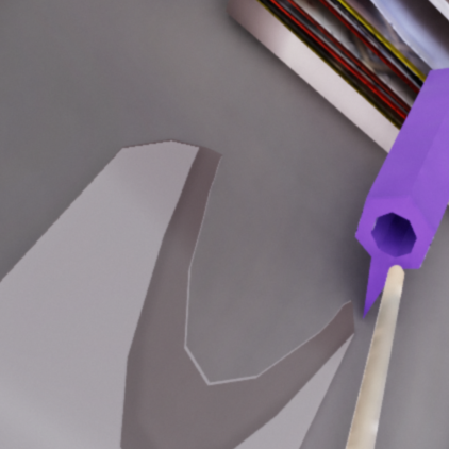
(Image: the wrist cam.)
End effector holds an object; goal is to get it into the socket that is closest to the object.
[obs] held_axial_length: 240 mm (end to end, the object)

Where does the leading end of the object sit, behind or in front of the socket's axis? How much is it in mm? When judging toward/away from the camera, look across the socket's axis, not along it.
behind, 3.9 mm

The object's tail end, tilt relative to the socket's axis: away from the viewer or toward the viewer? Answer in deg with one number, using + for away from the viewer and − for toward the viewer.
-3

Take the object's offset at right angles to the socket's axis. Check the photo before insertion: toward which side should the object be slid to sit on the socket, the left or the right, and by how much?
The left, 3.1 mm

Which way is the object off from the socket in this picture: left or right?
right

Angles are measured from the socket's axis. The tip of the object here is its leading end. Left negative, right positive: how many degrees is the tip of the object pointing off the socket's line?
-8°

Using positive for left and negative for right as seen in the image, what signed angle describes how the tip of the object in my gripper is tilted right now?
8°
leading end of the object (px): (397,269)
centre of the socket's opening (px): (393,235)
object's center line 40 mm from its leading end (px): (361,438)
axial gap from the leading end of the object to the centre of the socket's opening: 2.7 mm
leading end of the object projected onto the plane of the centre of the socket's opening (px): (401,260)
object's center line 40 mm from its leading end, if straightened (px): (327,431)
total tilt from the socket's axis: 8 deg
